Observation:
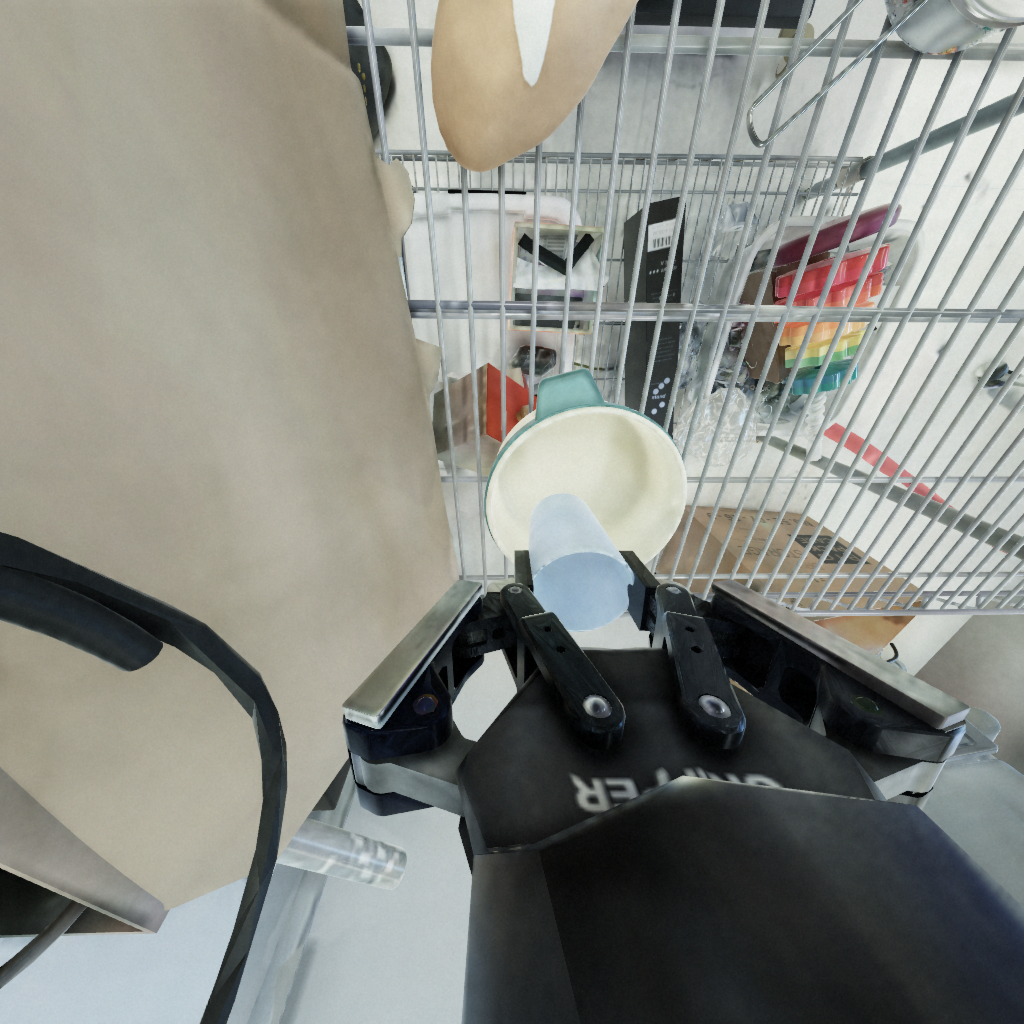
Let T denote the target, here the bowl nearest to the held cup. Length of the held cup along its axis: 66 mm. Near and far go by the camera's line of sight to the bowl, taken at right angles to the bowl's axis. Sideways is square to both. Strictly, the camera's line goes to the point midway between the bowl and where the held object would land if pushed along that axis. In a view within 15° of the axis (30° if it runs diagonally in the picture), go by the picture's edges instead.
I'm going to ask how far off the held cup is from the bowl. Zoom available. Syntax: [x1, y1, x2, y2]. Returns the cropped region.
[360, 340, 730, 710]
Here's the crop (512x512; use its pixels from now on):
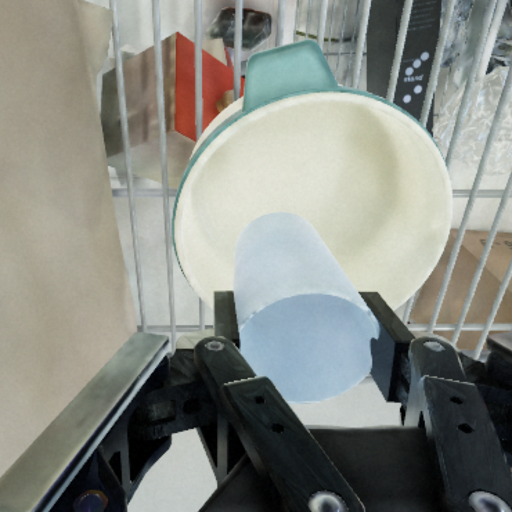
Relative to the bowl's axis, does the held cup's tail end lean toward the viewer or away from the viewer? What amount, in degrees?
Toward, 0.2 deg
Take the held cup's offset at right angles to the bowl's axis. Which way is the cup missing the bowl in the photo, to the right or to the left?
It's missing it to the left.
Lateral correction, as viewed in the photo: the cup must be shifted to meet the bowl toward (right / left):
Right
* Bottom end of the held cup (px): (276, 248)
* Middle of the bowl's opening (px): (313, 236)
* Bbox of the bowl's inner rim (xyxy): [180, 101, 446, 336]
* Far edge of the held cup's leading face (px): (289, 281)
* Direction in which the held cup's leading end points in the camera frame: [-0.01, -0.49, 0.87]
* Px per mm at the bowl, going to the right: 2.3
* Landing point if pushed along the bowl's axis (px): (276, 246)
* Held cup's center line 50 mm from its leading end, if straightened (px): (297, 320)
